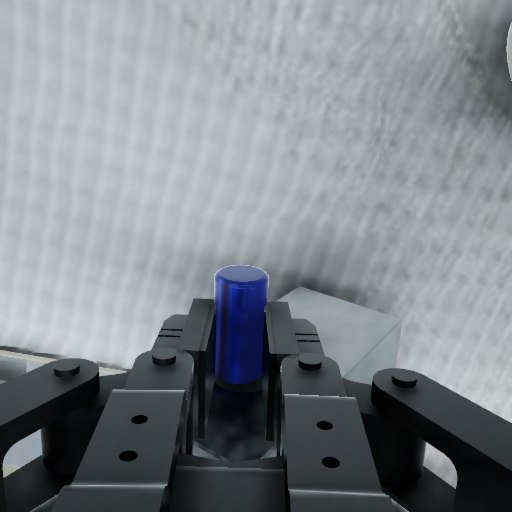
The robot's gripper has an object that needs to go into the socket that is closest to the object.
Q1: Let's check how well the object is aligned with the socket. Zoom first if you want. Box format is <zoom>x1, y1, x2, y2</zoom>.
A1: <zoom>140, 230, 350, 440</zoom>
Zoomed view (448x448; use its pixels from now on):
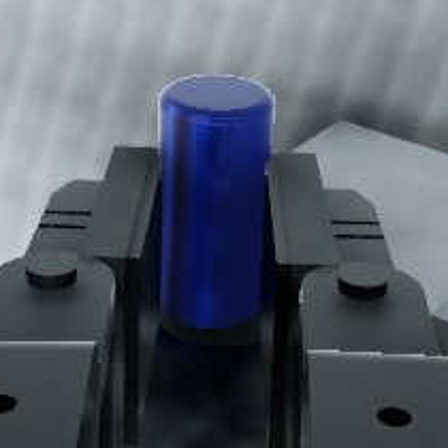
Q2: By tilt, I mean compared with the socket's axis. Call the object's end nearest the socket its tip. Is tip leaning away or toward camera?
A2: toward
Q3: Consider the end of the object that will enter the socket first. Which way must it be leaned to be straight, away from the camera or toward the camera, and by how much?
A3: Away from the camera, 2°
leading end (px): [209, 299]
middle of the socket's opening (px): [221, 303]
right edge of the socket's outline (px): [292, 306]
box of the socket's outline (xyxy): [149, 265, 291, 346]
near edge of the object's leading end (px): [208, 328]
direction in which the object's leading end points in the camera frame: [-0.04, 0.94, 0.34]
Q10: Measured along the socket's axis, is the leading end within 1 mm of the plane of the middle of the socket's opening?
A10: yes
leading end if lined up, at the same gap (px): [221, 298]
